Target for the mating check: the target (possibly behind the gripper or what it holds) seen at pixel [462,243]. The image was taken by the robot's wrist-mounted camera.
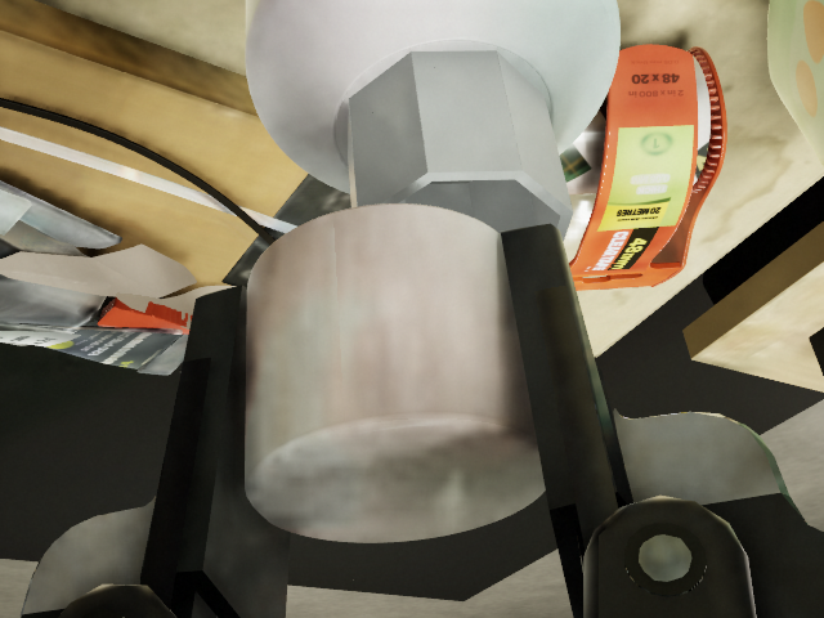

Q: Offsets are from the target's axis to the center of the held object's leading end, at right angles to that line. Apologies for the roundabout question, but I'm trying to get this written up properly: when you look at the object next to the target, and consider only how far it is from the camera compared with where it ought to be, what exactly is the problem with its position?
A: It's too far from the camera
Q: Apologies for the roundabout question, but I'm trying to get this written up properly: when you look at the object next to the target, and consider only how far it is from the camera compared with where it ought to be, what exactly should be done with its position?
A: Move it closer to the camera
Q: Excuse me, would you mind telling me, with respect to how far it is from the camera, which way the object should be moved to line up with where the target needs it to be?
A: Nearer the camera
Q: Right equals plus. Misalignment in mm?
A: -9.9 mm
